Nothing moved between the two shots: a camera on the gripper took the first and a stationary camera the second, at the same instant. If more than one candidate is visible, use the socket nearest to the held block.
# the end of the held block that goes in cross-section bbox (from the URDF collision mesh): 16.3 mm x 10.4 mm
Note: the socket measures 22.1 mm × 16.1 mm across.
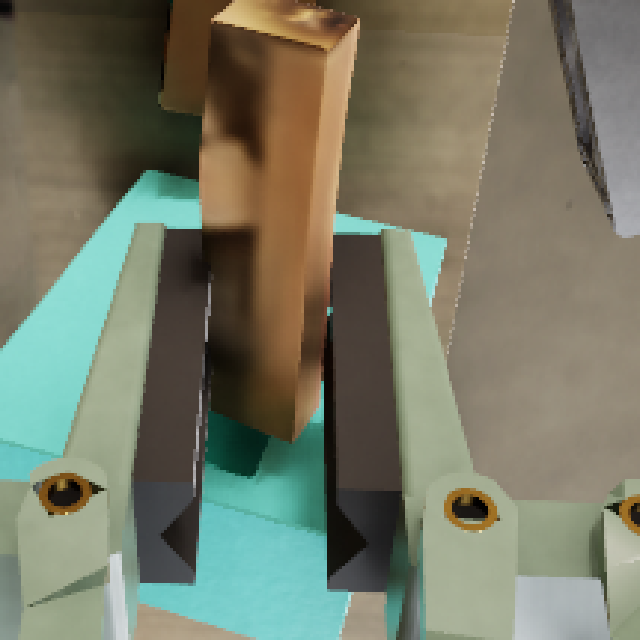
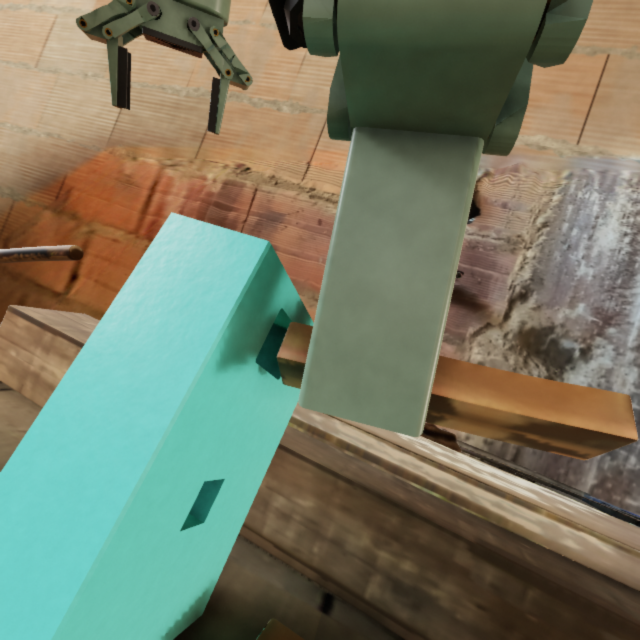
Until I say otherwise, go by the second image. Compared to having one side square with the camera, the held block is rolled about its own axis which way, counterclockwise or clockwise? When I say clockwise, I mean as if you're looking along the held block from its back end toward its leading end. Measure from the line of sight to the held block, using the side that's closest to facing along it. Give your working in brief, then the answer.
Across its leading end, its midline runs from [277, 371] to [291, 336]
Square to the camera, that would run from [279, 373] to [289, 333]
So it's rolled about 25° clockwise
Answer: Clockwise
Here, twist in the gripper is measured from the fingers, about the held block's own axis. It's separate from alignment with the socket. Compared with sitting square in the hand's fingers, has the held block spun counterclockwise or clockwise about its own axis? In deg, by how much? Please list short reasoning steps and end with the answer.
Across its leading end, its midline runs from [277, 371] to [291, 336]
Square in the fingers, that would run from [279, 373] to [289, 333]
So it's rolled about 28° clockwise
Answer: 28° clockwise
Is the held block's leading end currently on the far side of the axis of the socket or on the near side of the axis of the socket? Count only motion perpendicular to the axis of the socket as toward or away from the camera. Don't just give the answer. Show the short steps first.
The second image: leading end at [284, 353], socket at [280, 346]
The first image: leading end at [264, 409], socket at [203, 431]
Let g be the gap along the axis, d the offset away from the second image's camera, and s the offset downward in the second image
s ≈ 1.3 mm
In the second image it looks 1.7 mm out along the axis: 0.93 g + 0.38 d = 1.7
In the first image it looks 9.7 mm across the axis (right is positive): -1.0 d + 0.07 s = 9.7
Solving: g = 5.8 mm, d = -9.6 mm
Answer: Near side
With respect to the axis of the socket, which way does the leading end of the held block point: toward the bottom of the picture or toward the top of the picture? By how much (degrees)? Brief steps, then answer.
Leading end at [284, 353]
50 mm back along its center line: [495, 404]
If it were straight, that would be at [492, 438]
The difference has a component of 32.7 px toward the top of the picture
At about 4.67 px/mm, that's 32.7 / 4.67 = 7.0 mm
Its back end leans asin(7.0 / 50) = 8° that way, so its leading end points toward the bottom of the picture
Answer: 8° down
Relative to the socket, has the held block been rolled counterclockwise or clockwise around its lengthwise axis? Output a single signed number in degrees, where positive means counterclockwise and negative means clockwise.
-14
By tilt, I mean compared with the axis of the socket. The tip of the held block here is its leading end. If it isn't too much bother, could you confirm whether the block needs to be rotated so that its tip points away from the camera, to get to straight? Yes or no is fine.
Yes
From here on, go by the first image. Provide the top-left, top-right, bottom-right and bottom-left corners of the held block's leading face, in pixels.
[238, 373], [322, 408], [292, 448], [207, 410]
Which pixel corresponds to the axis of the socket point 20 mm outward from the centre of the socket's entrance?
[214, 335]
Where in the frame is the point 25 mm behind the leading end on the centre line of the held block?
[269, 296]
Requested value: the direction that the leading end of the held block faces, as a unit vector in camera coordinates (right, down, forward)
[0.00, 0.75, 0.67]
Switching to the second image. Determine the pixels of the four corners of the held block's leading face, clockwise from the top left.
[287, 319], [294, 351], [282, 385], [271, 356]
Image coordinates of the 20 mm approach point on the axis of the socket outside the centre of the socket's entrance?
[344, 372]
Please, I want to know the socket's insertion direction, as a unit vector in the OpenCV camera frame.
[-0.90, -0.32, 0.30]
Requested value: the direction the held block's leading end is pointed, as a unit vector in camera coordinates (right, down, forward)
[-0.96, -0.21, 0.20]
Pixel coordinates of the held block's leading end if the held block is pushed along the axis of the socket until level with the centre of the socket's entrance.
[265, 345]
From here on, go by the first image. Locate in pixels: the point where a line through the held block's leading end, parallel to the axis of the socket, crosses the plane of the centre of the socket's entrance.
[260, 435]
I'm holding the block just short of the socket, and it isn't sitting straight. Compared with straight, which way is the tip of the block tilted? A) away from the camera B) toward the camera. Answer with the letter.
A
